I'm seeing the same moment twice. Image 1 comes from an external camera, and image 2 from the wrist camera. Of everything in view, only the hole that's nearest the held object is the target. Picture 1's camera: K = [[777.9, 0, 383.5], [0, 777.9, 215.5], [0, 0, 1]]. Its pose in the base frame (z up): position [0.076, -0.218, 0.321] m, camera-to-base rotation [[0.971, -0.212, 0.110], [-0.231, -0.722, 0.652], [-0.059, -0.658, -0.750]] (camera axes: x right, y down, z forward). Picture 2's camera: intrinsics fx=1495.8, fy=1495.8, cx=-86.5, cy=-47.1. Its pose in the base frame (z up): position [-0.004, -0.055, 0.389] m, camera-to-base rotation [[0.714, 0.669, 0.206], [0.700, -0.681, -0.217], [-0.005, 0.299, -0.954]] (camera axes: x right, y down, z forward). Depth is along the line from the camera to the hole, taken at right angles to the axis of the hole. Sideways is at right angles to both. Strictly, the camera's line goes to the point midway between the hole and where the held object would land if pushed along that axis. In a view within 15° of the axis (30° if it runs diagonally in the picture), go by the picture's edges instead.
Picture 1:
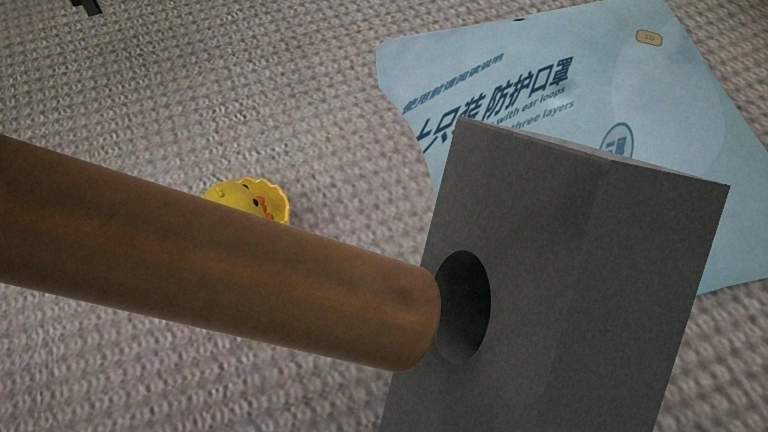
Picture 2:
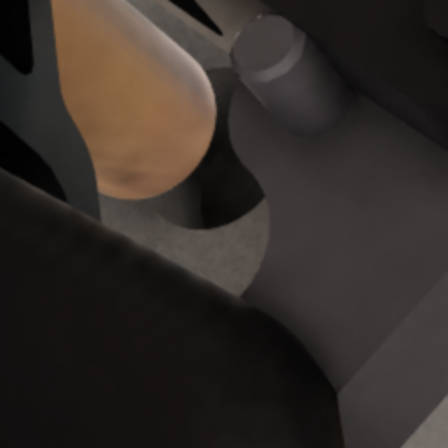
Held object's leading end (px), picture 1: (409, 319)
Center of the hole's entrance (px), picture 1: (457, 305)
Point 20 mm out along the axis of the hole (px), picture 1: (394, 300)
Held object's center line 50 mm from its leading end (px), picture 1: (239, 273)
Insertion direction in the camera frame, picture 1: [0.88, 0.13, 0.46]
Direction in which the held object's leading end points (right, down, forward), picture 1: [0.81, 0.28, 0.51]
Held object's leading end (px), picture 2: (141, 121)
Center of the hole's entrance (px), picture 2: (210, 146)
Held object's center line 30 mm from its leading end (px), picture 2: (65, 67)
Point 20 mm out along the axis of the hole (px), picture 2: (152, 104)
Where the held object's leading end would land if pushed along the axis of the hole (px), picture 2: (186, 153)
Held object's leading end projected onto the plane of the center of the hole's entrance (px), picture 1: (458, 323)

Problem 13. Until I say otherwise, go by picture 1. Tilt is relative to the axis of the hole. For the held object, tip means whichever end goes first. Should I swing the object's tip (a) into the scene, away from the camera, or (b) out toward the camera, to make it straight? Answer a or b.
b

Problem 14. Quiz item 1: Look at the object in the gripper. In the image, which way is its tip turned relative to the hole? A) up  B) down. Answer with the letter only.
B

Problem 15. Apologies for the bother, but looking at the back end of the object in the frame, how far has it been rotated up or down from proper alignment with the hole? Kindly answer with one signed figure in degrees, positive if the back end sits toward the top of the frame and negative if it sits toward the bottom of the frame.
+9°

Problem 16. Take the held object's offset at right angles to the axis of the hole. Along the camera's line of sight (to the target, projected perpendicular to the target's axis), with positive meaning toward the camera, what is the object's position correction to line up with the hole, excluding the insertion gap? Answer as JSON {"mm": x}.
{"mm": -0.9}

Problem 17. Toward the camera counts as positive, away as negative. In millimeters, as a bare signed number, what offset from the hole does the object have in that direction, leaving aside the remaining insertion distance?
0.9
